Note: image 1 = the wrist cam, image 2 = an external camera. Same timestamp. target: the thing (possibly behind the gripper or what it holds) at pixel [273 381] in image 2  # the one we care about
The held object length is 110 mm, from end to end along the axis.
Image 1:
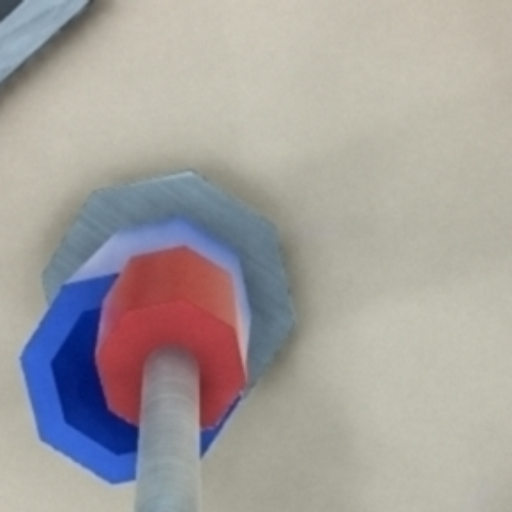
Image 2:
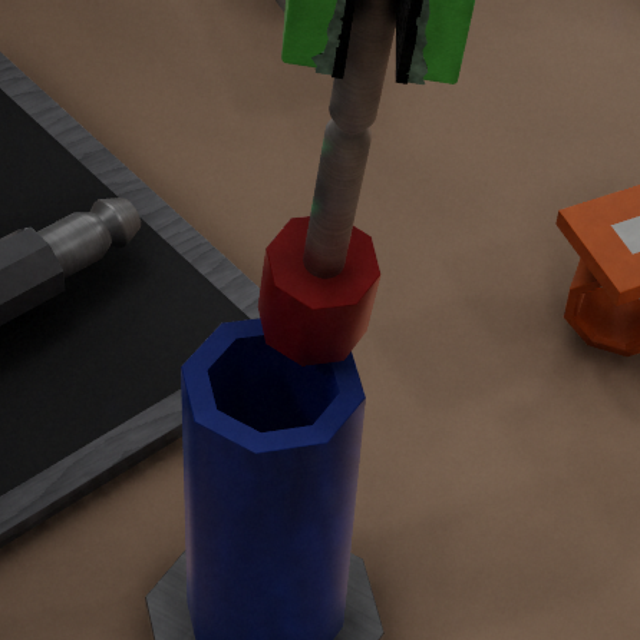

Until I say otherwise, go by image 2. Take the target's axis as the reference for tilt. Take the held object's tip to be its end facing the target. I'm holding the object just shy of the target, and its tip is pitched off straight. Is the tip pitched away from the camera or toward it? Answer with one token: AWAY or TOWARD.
AWAY

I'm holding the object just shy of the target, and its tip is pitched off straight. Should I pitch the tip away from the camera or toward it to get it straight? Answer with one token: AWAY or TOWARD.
TOWARD

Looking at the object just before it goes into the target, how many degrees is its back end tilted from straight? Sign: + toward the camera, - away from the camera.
+12.1°

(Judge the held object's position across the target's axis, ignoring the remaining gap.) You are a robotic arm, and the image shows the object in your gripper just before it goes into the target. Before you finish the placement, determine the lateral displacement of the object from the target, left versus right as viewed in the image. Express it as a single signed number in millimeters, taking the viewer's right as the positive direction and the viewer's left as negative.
+6.2 mm

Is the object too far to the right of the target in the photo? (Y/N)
Y

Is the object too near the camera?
No

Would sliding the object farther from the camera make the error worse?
Yes

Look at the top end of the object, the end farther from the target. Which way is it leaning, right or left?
Right
